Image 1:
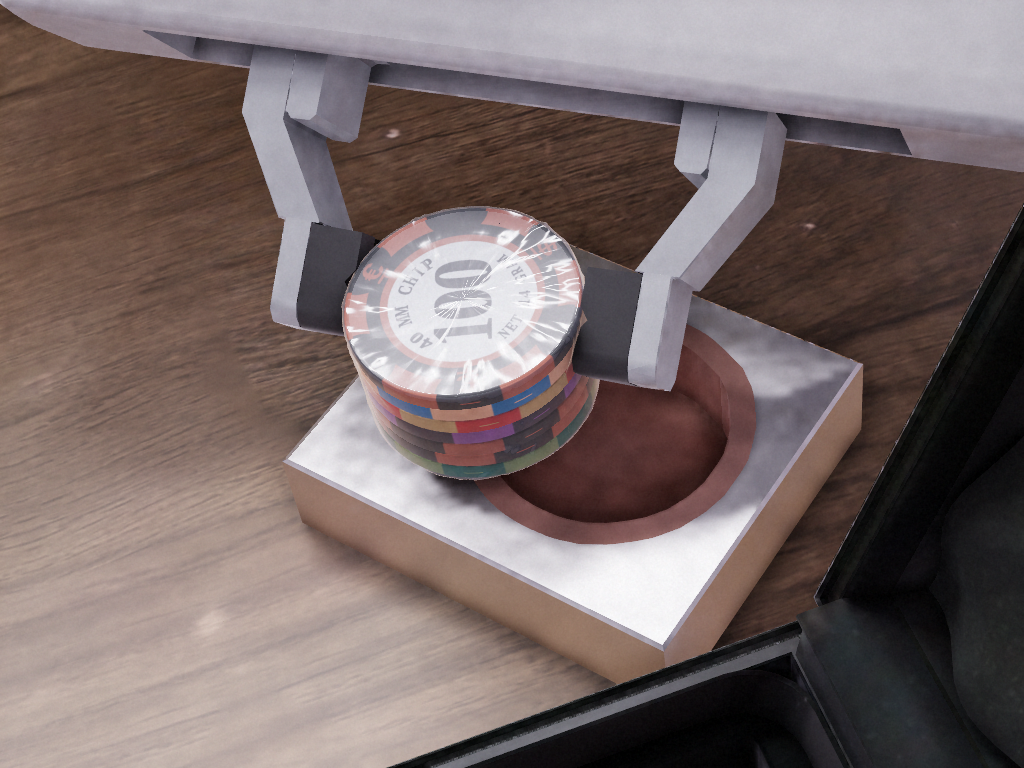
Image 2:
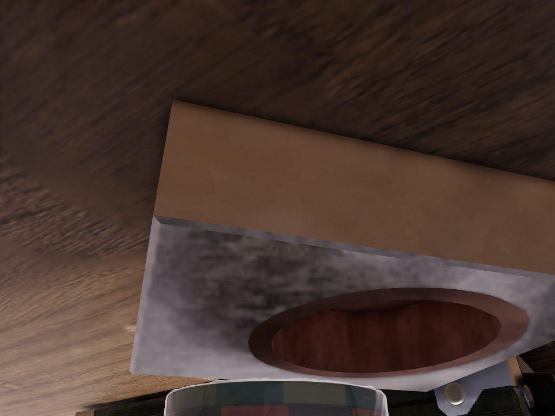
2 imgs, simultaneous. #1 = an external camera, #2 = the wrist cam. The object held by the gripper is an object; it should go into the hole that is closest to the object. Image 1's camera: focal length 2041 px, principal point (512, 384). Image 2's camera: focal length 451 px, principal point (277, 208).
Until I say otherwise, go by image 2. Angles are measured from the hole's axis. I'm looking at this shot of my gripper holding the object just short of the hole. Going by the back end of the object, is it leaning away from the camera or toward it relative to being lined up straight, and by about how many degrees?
Away from the camera, 4°
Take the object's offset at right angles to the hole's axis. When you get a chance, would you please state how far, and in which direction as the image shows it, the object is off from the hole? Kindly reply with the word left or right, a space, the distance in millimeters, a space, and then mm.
left 21 mm
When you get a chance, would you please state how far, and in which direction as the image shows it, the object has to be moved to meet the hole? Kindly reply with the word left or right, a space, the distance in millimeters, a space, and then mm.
right 21 mm
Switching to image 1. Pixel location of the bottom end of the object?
(485, 384)
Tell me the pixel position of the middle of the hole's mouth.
(607, 421)
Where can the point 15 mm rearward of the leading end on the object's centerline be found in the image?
(471, 333)
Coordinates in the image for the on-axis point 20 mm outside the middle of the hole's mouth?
(598, 349)
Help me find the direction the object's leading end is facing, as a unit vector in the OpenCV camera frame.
[0.14, 0.58, 0.80]
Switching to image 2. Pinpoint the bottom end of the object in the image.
(276, 394)
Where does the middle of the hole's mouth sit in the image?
(382, 343)
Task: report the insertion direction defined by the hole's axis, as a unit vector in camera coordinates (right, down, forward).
[-0.01, -0.82, 0.57]
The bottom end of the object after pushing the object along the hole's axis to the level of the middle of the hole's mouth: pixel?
(275, 349)
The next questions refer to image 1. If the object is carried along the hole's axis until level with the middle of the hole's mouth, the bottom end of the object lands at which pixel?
(491, 414)
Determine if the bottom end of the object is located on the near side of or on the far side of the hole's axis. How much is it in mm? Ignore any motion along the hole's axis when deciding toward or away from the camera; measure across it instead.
6 mm to the far side
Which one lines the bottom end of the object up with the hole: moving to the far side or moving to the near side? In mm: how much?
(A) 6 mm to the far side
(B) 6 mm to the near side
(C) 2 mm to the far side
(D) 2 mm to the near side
B
